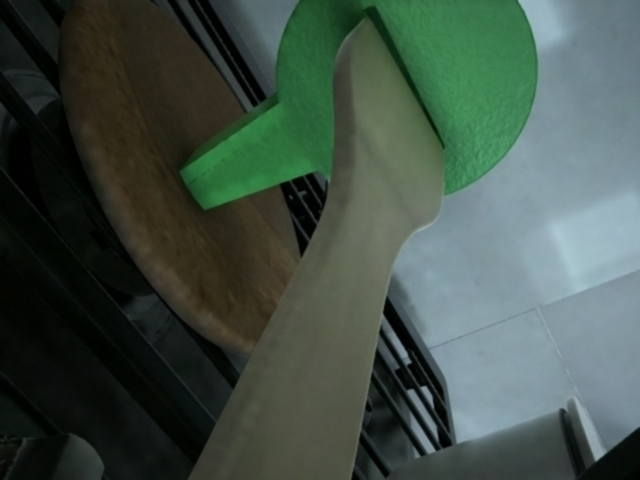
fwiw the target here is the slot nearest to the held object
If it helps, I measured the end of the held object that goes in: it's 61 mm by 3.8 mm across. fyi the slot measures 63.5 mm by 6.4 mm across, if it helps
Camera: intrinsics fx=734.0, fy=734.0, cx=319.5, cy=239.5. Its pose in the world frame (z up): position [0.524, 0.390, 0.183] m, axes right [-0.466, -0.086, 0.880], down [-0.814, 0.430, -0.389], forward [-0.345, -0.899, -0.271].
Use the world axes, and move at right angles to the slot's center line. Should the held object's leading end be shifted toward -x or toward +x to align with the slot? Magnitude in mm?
0 mm
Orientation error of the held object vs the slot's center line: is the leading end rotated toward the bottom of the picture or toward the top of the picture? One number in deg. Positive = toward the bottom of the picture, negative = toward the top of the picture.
-1
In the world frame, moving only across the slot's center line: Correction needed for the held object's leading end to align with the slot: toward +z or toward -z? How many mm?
0 mm
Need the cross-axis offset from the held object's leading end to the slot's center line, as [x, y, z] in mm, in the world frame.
[0.3, 0.0, -0.1]
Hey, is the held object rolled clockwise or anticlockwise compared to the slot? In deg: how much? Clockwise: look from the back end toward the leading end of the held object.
3° anticlockwise
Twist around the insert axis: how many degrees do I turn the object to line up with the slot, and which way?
3°, clockwise
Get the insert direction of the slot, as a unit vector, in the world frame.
[0.00, -1.00, 0.00]
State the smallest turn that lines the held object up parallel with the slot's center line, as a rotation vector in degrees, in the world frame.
[6, 0, 2]
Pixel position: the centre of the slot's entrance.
(404,82)
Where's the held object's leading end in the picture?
(405,85)
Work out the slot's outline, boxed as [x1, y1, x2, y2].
[358, 3, 446, 156]
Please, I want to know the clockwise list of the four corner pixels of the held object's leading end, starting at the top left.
(365,24), (372,19), (442,143), (435,147)
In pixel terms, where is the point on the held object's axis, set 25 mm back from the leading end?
(399,103)
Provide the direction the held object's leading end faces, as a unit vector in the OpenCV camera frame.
[0.18, -0.44, 0.88]
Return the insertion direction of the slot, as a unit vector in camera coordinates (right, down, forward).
[0.09, -0.43, 0.90]
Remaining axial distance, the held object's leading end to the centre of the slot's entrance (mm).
Unclear when looking along the axis: about 0 to 10 mm. A look from the side would settle it.
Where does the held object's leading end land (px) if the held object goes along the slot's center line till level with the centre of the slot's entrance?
(404,83)
